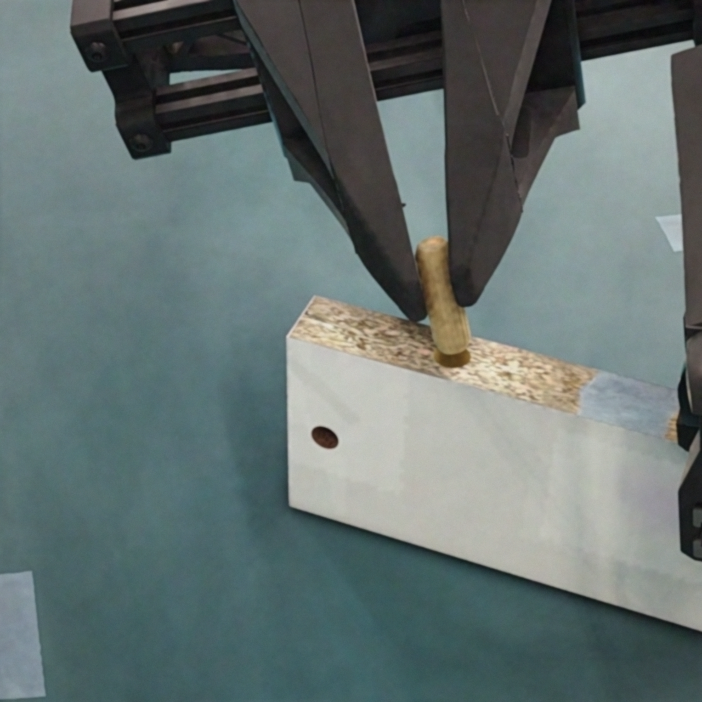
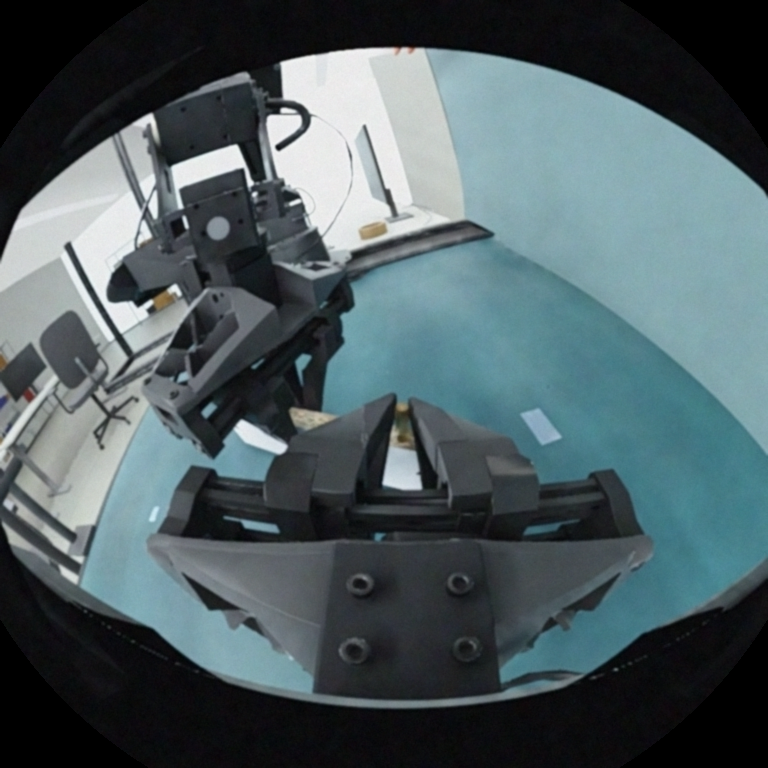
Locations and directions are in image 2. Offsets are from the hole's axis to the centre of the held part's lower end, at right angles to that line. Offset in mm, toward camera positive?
-2 mm

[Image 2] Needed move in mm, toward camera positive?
2 mm

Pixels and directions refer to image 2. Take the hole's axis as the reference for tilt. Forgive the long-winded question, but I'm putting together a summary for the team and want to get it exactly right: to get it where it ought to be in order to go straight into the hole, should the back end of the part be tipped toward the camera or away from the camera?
Away

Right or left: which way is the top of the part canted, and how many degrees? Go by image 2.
Right, 11 degrees

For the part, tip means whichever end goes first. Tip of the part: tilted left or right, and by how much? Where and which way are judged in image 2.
Left by 11°

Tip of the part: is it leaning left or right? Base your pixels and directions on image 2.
Left.
